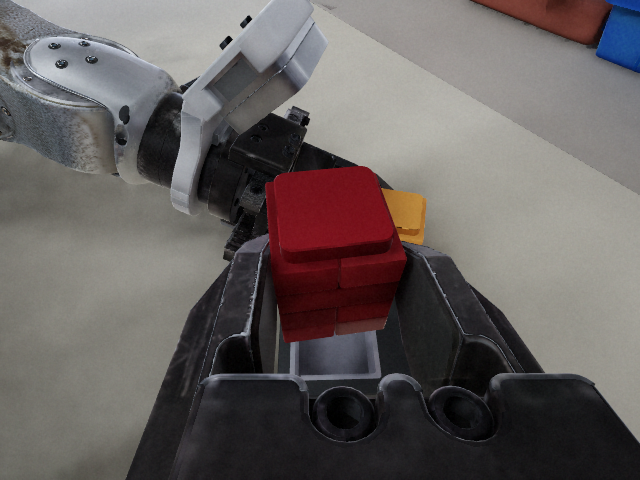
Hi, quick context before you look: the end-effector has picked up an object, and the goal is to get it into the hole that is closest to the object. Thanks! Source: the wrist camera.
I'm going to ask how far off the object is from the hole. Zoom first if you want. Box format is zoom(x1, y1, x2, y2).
zoom(200, 130, 520, 450)
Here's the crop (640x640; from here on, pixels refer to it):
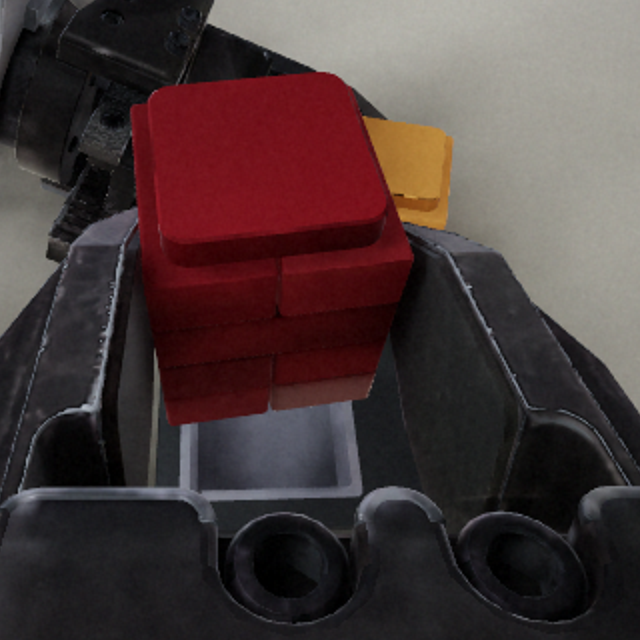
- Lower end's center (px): [254, 326]
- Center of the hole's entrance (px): [266, 412]
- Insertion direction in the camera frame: [0.02, 0.62, 0.78]
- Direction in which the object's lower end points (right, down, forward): [0.00, 0.63, 0.78]
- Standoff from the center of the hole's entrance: 41.4 mm
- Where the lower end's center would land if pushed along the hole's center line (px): [254, 423]
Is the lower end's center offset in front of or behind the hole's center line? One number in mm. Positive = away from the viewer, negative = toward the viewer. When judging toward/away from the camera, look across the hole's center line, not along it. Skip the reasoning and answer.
-2.6
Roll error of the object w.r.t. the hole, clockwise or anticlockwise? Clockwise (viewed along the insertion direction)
Anticlockwise
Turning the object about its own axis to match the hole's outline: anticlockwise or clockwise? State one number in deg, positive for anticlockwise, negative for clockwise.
-7
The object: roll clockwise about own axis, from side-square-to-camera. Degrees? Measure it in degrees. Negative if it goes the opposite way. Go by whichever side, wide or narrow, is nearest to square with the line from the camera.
-11
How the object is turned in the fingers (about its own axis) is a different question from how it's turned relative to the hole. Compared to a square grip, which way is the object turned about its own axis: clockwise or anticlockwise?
Anticlockwise
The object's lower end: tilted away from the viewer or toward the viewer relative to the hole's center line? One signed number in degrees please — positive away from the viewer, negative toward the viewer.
0
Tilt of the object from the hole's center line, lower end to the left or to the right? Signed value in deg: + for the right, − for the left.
-1
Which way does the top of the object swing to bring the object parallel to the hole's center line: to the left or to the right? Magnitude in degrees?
Left, 1°
